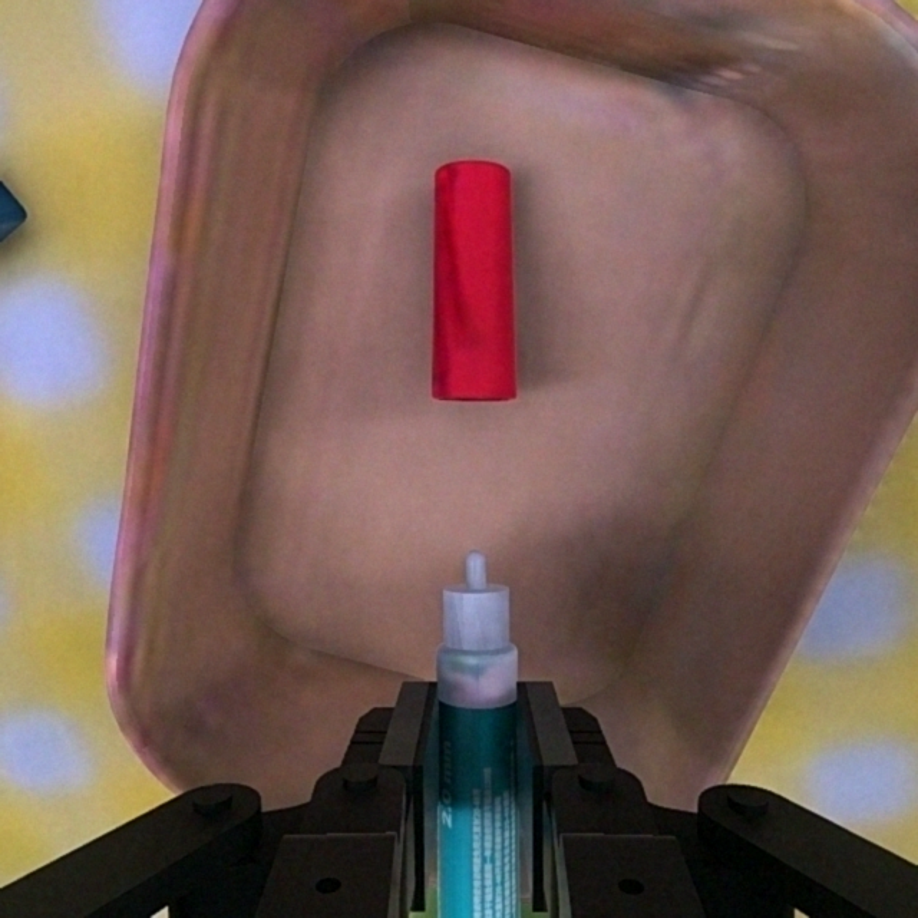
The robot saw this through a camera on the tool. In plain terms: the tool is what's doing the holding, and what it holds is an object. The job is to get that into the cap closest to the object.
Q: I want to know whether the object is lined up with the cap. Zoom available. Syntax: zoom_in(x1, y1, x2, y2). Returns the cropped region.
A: zoom_in(260, 260, 800, 800)
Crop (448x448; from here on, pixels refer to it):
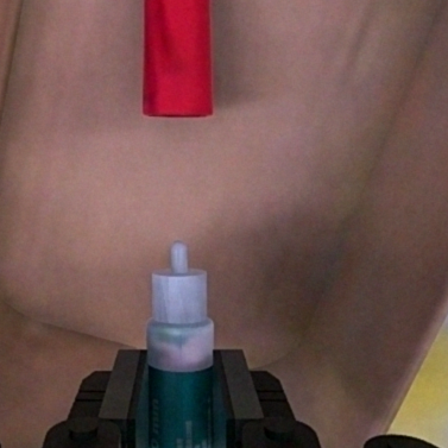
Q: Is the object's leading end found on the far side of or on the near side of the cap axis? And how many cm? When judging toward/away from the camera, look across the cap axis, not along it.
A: Unclear from this view: somewhere between 1.60 cm to the near side and 0.80 cm to the far side. A closer look or another angle would help.
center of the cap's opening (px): (177, 115)
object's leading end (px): (178, 240)
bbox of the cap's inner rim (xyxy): [147, 114, 207, 116]
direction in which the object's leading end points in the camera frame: [-0.01, -1.00, 0.01]
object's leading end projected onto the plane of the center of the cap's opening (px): (178, 115)
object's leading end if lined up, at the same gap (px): (178, 239)
